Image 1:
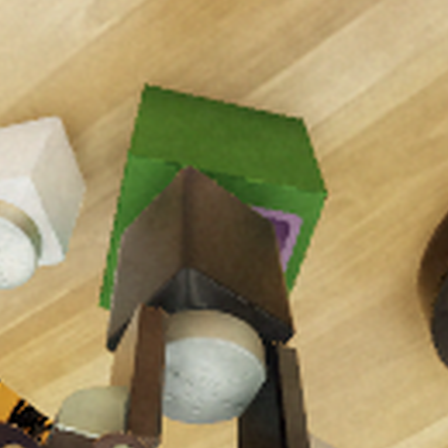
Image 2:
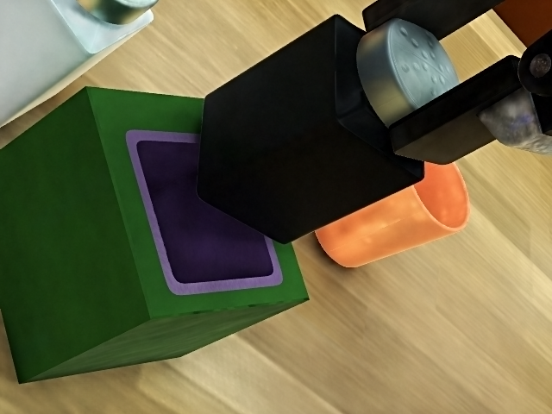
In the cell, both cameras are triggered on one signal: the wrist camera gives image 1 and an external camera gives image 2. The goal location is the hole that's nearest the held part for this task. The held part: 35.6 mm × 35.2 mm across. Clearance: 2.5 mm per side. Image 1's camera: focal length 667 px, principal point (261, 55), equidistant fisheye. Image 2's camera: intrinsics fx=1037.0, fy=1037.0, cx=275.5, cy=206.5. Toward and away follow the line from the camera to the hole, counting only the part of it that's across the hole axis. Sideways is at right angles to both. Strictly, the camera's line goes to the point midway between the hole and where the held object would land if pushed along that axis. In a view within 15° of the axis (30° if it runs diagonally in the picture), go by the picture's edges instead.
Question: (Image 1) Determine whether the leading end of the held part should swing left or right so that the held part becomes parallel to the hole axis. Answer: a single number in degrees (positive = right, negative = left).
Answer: +1.0
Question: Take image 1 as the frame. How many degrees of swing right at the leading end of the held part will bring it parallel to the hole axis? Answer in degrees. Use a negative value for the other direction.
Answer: +1.0
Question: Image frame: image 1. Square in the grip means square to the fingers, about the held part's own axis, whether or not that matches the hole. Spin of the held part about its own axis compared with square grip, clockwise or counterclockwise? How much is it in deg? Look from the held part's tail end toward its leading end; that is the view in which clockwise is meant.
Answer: Clockwise, 16.6°
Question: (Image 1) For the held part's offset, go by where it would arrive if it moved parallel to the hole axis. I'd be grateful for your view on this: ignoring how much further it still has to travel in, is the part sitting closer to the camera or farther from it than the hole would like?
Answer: closer
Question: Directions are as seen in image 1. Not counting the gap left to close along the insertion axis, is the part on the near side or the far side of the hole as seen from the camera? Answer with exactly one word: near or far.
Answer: near
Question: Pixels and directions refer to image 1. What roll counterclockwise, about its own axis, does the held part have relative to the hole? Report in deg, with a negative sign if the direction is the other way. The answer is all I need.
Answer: -26.2
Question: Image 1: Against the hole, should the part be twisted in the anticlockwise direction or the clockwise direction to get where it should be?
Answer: anticlockwise
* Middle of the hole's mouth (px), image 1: (216, 260)
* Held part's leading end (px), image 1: (197, 230)
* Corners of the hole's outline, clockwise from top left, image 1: (168, 197), (293, 221), (260, 314), (145, 294)
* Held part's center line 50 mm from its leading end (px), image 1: (199, 341)
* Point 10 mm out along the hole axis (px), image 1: (217, 278)
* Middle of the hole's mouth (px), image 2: (207, 210)
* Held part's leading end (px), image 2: (242, 171)
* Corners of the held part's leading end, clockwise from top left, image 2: (201, 93), (287, 148), (284, 249), (191, 199)
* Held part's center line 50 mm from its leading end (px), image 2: (379, 97)
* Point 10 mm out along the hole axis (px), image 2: (232, 196)
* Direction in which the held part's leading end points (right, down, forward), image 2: [-0.71, 0.36, 0.60]
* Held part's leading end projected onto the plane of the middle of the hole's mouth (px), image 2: (230, 178)
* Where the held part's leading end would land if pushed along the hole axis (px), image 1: (197, 221)
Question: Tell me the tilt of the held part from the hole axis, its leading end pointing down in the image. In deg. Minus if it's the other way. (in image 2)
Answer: -0.9
